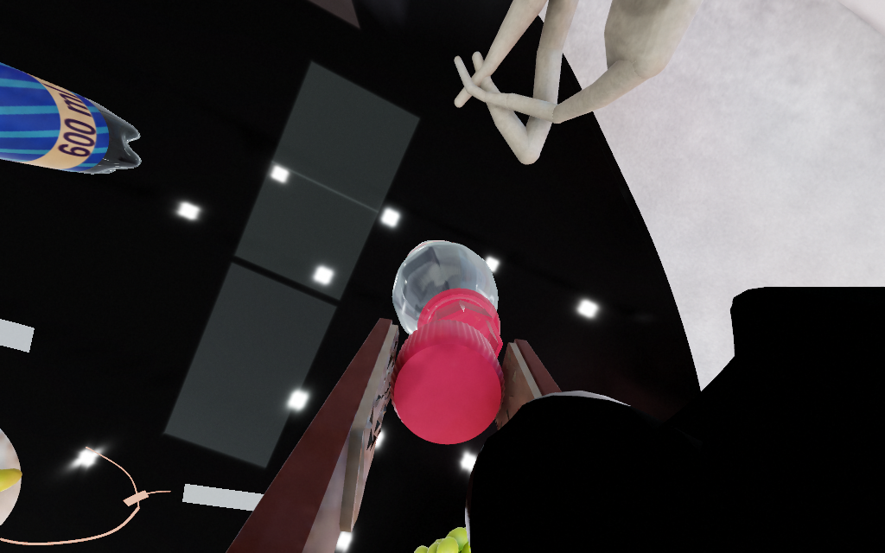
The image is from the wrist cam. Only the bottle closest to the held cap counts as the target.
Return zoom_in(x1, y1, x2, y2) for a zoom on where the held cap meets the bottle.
zoom_in(330, 270, 520, 460)
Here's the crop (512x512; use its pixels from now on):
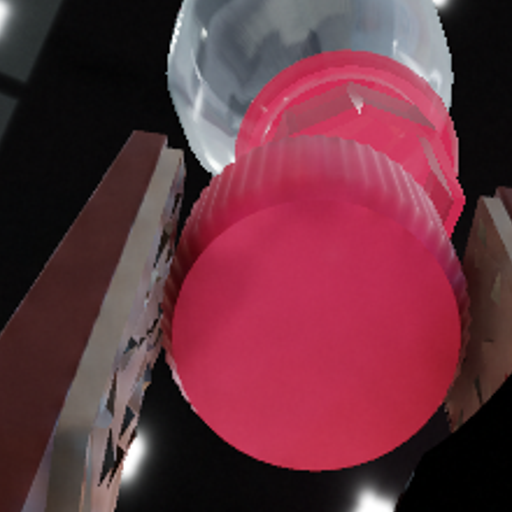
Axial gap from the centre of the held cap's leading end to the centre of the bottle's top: 0.64 cm
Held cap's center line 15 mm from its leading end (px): (316, 332)
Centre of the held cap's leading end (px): (313, 263)

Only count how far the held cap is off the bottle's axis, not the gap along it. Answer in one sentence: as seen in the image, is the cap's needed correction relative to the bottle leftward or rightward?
Its needed correction is rightward.

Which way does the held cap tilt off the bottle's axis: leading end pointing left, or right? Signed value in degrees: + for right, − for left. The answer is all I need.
+4
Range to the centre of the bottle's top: 9.9 cm
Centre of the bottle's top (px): (364, 204)
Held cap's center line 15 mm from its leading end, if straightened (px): (326, 333)
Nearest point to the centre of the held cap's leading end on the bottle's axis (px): (372, 225)

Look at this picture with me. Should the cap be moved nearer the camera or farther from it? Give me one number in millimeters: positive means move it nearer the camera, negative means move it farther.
+2.4 mm

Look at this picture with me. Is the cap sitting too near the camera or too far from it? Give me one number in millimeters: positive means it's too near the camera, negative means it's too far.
-2.4 mm
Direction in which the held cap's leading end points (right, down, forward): [0.00, -0.13, 0.99]
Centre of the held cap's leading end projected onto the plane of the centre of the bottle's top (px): (308, 240)
